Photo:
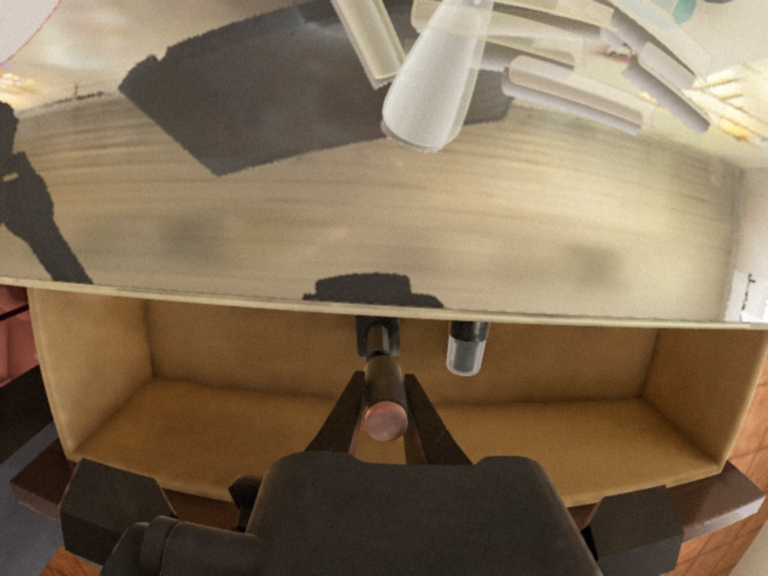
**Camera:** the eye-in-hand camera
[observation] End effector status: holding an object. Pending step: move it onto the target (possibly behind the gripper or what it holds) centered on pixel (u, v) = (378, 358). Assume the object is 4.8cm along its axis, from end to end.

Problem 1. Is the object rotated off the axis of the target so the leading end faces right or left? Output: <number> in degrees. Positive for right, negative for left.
-1

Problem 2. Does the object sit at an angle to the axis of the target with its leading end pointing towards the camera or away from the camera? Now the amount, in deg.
1 degree away

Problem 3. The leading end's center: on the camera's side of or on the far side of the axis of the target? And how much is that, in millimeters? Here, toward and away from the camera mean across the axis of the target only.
3.7 mm to the camera's side
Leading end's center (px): [382, 372]
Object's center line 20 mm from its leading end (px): [383, 391]
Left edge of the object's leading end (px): [363, 373]
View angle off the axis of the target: 23 degrees
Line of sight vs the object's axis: 24 degrees
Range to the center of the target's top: 20.8 cm
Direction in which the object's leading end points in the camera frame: [-0.03, -0.20, 0.98]
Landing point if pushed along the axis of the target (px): [381, 352]
